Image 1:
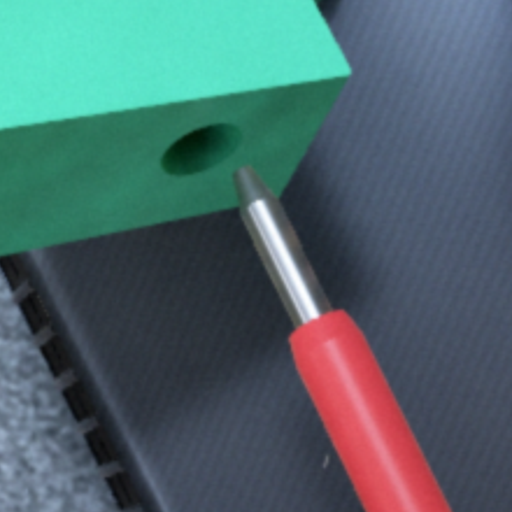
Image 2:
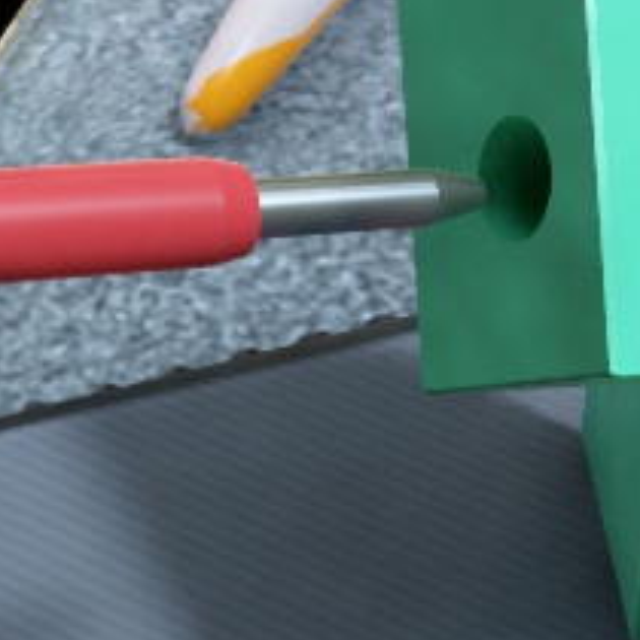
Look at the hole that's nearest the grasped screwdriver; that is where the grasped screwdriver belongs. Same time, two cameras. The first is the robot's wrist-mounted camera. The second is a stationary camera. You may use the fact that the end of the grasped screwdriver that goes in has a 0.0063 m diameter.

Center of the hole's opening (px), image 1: (201, 150)
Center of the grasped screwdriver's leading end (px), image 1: (241, 170)
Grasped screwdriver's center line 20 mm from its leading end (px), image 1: (333, 359)
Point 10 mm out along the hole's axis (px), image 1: (243, 236)
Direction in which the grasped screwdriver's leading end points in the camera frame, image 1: [-0.45, -0.85, 0.28]
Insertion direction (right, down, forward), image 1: [-0.44, -0.82, 0.37]
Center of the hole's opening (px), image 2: (513, 179)
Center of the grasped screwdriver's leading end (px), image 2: (479, 193)
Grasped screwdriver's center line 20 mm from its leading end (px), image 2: (188, 213)
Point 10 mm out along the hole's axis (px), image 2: (383, 178)
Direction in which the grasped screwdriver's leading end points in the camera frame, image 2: [0.90, -0.11, 0.42]
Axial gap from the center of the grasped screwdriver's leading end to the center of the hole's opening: 4.6 mm
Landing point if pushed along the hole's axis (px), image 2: (539, 193)
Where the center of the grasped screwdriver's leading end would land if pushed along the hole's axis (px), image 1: (222, 131)
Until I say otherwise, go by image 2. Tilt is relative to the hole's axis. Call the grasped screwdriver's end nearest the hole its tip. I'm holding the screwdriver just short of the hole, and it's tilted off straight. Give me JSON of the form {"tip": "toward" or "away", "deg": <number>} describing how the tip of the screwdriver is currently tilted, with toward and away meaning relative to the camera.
{"tip": "toward", "deg": 4}
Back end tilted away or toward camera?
away
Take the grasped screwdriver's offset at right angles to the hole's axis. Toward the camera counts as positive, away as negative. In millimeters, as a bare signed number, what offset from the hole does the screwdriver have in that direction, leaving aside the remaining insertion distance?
2.8
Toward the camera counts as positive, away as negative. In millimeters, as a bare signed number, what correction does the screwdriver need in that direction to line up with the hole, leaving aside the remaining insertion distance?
-2.8
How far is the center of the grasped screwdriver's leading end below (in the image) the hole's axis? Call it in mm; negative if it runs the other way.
0.9
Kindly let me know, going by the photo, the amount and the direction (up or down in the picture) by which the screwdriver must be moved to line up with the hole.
Up, 0.9 mm
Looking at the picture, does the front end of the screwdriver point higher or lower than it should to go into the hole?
higher
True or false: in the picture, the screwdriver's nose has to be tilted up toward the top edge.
False
